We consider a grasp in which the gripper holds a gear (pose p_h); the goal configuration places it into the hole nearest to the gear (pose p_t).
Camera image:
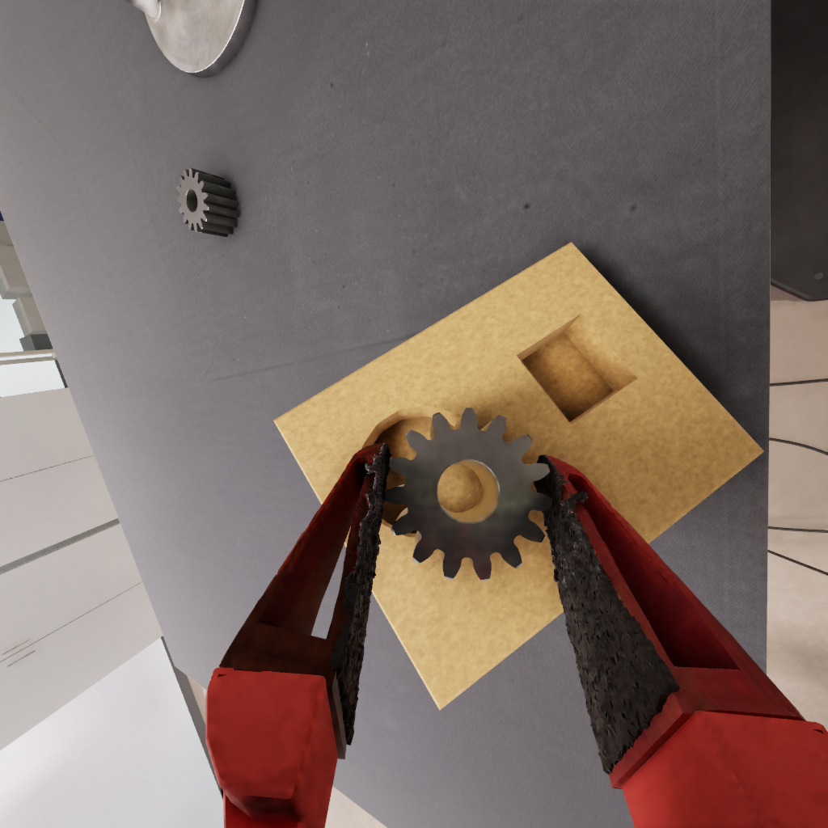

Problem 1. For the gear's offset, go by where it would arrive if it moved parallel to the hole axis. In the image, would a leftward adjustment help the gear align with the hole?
Yes
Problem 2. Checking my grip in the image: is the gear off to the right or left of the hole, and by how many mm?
Right, 10.8 mm
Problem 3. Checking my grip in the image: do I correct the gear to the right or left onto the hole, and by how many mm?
Left, 10.8 mm
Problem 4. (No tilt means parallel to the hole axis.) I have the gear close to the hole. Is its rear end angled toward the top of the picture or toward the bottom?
Bottom
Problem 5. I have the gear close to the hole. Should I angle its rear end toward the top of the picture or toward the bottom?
Top
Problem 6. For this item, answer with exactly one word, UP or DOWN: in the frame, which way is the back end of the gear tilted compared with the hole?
DOWN
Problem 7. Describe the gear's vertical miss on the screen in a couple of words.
Too far down
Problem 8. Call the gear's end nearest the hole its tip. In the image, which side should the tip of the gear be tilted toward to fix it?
Left
